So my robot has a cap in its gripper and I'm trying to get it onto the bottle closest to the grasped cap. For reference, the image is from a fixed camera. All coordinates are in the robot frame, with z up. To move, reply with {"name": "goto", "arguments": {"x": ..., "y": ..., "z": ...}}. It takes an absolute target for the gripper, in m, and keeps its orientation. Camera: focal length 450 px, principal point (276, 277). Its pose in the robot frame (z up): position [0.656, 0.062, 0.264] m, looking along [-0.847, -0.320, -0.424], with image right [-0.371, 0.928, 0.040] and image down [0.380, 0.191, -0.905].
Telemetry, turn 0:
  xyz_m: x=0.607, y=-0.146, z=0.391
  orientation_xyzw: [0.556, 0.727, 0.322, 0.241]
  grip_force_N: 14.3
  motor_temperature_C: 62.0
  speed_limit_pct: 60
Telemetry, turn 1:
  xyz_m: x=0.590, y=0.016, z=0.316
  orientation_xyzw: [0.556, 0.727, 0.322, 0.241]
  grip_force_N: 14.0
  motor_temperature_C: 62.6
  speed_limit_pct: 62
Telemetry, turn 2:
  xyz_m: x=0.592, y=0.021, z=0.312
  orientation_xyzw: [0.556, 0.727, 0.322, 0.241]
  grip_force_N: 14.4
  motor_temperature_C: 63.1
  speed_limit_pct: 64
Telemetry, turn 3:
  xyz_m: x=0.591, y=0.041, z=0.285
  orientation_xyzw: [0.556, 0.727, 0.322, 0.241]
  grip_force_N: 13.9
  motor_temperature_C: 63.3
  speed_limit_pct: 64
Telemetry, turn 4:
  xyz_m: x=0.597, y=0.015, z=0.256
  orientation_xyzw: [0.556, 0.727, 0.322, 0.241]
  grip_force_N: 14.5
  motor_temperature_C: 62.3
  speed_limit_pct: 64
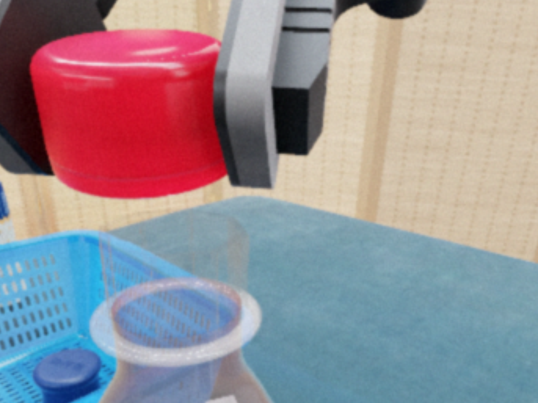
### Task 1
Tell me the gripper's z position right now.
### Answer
0.256 m

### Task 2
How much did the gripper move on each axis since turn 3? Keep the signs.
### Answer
x=0.006, y=-0.026, z=-0.029
